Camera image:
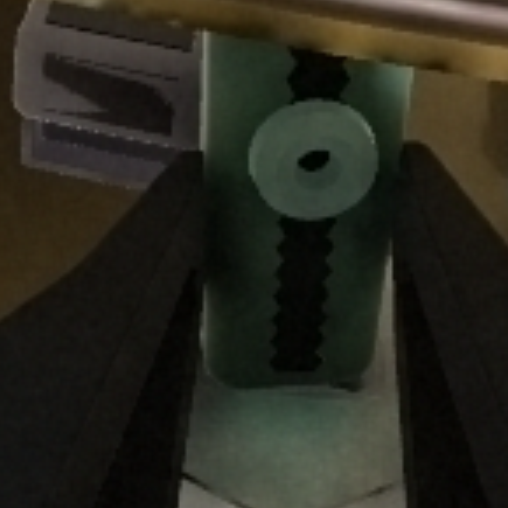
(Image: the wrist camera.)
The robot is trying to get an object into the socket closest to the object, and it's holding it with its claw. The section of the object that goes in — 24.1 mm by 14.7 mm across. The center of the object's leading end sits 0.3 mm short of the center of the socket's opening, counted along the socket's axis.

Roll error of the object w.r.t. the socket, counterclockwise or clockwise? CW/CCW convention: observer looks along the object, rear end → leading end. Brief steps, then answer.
Across its leading end, its midline runs from (211, 369) to (356, 361)
Matched to the socket, that would run from (211, 360) to (357, 369)
So it's rolled about 11° counterclockwise
Final answer: Counterclockwise

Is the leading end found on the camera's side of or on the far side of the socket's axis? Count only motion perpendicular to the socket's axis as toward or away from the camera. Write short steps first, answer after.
Leading end at (284, 366), socket at (288, 355)
Gap along the axis ≈ 0.3 mm
Pushed straight in, it lands at (284, 367)
Its miss has a component of 12.6 px towards the camera
Scale that way ≈ 4.43 px/mm
Offset = 12.6 / 4.43 = 2.8 mm
Final answer: Camera's side

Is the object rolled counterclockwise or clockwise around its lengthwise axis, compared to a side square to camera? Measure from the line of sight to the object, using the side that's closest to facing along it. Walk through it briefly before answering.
Across its leading end, its midline runs from (211, 369) to (356, 361)
Square to the camera, that would run from (211, 359) to (357, 370)
So it's rolled about 12° counterclockwise
Final answer: Counterclockwise

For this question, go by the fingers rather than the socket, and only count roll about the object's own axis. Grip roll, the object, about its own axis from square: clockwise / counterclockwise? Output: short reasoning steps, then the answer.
Across its leading end, its midline runs from (211, 369) to (356, 361)
Square in the fingers, that would run from (211, 360) to (357, 369)
So it's rolled about 11° counterclockwise
Final answer: Counterclockwise

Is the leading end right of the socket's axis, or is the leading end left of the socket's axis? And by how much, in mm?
Left, 0.4 mm

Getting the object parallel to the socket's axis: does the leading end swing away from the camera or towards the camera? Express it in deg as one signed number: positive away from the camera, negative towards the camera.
+1

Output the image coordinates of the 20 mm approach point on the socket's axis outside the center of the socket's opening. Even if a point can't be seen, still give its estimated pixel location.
(300, 250)

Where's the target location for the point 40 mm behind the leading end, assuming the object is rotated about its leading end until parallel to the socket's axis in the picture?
(309, 131)
